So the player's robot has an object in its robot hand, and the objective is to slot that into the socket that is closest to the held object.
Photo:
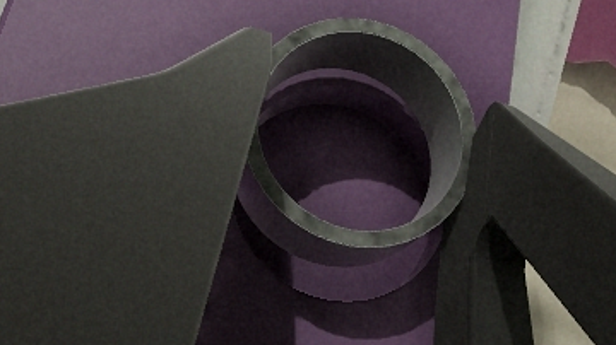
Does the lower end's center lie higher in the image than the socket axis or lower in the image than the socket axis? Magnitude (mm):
Higher, 3.1 mm
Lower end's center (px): (339, 156)
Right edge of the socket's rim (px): (448, 196)
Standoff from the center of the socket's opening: 3.0 mm
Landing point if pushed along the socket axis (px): (334, 164)
